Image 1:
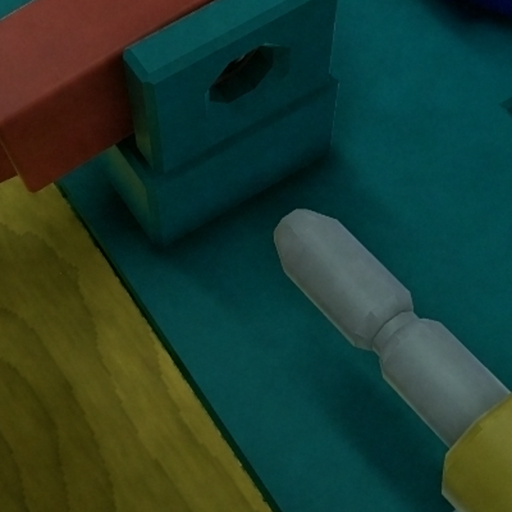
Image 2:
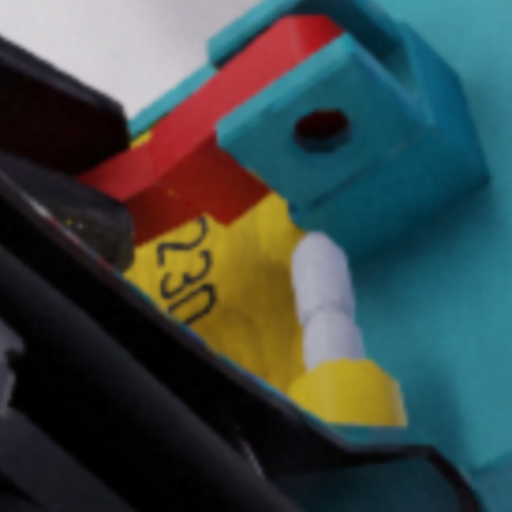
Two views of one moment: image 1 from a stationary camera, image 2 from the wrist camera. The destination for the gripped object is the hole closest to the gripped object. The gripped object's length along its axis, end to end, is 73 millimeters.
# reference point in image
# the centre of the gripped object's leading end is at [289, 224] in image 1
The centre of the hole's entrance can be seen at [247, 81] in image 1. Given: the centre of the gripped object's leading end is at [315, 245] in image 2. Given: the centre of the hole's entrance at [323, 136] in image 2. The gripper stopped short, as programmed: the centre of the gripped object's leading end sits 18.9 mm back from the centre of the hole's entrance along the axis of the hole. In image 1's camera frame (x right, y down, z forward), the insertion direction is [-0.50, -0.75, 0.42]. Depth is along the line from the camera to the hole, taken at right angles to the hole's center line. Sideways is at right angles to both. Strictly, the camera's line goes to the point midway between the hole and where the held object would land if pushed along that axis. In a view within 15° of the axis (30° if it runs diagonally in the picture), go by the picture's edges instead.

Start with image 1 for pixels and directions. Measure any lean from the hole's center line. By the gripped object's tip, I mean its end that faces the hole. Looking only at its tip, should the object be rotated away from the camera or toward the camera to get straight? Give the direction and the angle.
Toward the camera, 5°
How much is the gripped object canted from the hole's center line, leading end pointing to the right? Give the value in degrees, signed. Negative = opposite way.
-7
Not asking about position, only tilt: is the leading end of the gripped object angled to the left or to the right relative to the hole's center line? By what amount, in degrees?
7 deg left
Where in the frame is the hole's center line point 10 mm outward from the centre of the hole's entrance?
[291, 138]
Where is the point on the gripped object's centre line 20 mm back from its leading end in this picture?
[402, 340]
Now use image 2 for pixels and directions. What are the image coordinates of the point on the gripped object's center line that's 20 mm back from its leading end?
[330, 330]
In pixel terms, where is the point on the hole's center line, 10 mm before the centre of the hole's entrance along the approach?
[331, 179]
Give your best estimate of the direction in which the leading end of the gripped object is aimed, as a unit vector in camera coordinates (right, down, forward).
[-0.11, -0.55, 0.83]
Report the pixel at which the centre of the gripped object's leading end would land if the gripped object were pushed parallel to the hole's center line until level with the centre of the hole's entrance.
[301, 161]
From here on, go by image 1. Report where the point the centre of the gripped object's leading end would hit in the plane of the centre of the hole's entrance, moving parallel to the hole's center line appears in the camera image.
[206, 111]
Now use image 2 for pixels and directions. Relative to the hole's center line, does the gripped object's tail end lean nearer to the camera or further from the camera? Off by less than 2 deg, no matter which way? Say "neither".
Nearer
